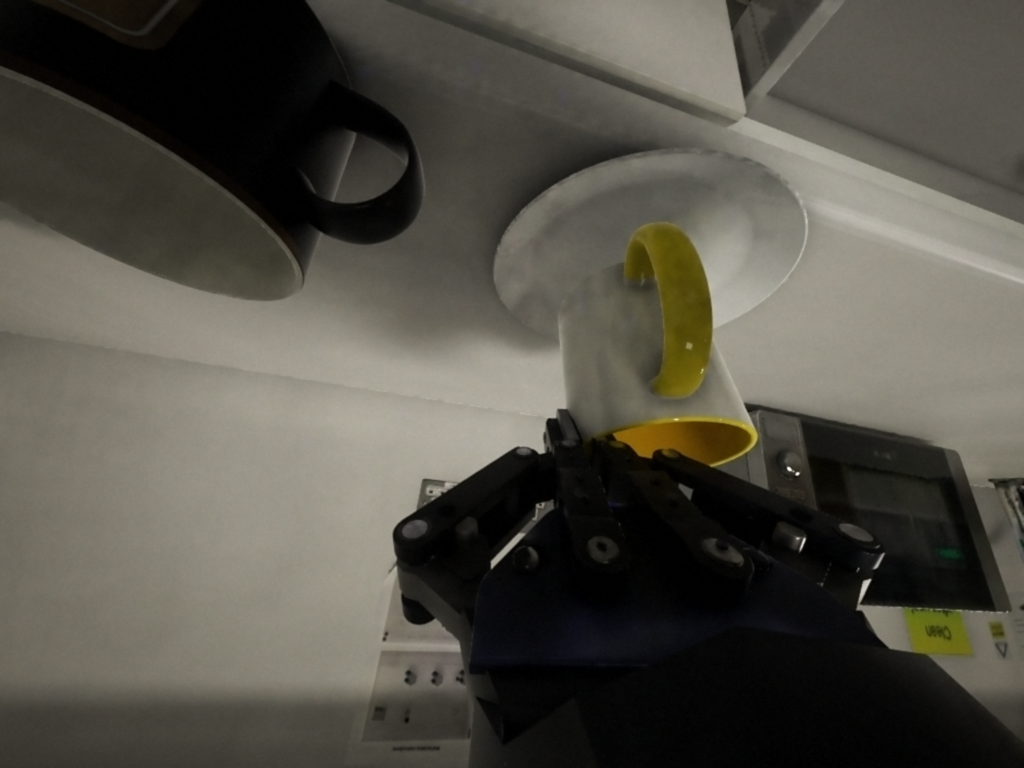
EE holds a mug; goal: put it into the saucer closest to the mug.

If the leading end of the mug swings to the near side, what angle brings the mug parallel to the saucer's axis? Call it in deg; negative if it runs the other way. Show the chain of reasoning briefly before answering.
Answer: If it were straight, the mug would be seen about 58° from end-on
It's seen about 48° from end-on
Its tail end leans 58 - 48 = 10° to the near side, so its leading end points to the far side
Final answer: 10

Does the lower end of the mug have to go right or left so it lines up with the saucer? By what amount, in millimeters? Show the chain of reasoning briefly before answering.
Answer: Leading end at [620, 312], saucer at [625, 287]
Gap along the axis ≈ 28.1 mm
Pushed straight in, it lands at [620, 275]
Its miss has a component of 4.7 px left
Scale that way ≈ 1.55 px/mm
Offset = 4.7 / 1.55 = 3.0 mm
Final answer: Right, 3.0 mm

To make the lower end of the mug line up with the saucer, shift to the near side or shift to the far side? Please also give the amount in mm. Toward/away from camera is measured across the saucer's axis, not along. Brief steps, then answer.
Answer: Leading end at [620, 312], saucer at [625, 287]
Gap along the axis ≈ 28.1 mm
Pushed straight in, it lands at [620, 275]
Its miss has a component of 12.9 px to the near side
Scale that way ≈ 0.9 px/mm
Offset = 12.9 / 0.9 = 14.3 mm
Final answer: Far side, 14.3 mm

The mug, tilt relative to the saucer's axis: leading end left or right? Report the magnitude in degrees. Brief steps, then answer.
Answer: Leading end at [620, 312]
50 mm back along its center line: [636, 377]
If it were straight, that would be at [620, 385]
The difference has a component of 15.6 px right
At about 1.86 px/mm, that's 15.6 / 1.86 = 8.4 mm
Its tail end leans asin(8.4 / 50) = 10° that way, so its leading end points left
Final answer: Left, 10°

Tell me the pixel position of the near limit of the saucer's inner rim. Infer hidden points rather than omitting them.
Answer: [625, 162]

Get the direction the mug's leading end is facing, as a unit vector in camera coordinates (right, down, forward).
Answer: [0.01, -0.85, 0.53]

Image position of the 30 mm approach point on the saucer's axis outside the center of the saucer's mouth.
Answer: [625, 325]

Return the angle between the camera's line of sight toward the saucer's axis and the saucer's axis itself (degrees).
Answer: 54°
